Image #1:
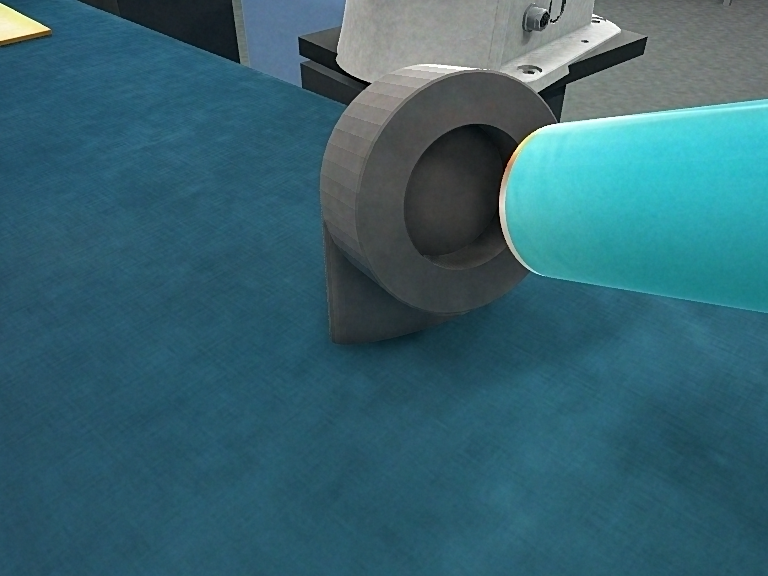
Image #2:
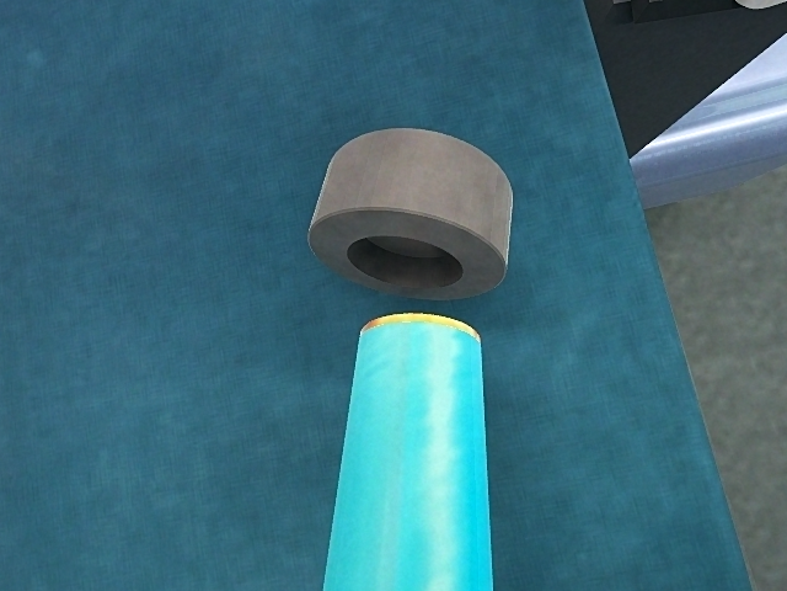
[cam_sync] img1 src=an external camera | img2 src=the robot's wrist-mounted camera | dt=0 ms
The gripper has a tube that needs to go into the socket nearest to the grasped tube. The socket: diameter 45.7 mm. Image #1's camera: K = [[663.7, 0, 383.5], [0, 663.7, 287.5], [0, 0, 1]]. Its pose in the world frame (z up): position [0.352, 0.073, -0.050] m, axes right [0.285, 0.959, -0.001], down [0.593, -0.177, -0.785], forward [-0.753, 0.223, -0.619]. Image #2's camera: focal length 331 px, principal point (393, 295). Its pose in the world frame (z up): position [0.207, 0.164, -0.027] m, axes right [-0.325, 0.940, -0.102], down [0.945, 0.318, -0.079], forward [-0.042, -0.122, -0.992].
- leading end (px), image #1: (557, 201)
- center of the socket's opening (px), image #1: (469, 199)
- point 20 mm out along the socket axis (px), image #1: (507, 215)
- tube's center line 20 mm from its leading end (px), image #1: (614, 202)
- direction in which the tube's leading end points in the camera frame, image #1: [-0.49, -0.13, 0.86]
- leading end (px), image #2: (419, 339)
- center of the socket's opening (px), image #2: (404, 266)
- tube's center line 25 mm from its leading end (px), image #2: (415, 413)
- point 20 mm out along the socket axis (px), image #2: (394, 314)
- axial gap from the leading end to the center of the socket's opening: 28 mm
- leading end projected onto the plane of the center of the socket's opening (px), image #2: (431, 266)
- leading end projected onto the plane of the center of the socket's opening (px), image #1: (498, 181)
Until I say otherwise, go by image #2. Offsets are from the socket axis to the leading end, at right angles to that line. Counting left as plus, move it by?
10 mm
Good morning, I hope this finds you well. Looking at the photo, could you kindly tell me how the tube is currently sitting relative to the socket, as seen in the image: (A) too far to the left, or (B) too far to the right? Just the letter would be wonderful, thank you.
B
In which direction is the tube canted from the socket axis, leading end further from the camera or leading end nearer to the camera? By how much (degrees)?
further, 11 degrees
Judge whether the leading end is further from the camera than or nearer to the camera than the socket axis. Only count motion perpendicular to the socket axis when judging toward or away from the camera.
nearer
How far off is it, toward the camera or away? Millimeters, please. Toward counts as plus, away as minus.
+4 mm
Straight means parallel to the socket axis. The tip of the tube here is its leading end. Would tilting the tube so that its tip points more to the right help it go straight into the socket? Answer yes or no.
yes
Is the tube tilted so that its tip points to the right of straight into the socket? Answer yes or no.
no
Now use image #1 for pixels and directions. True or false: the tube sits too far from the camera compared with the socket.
True
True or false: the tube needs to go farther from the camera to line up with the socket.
False
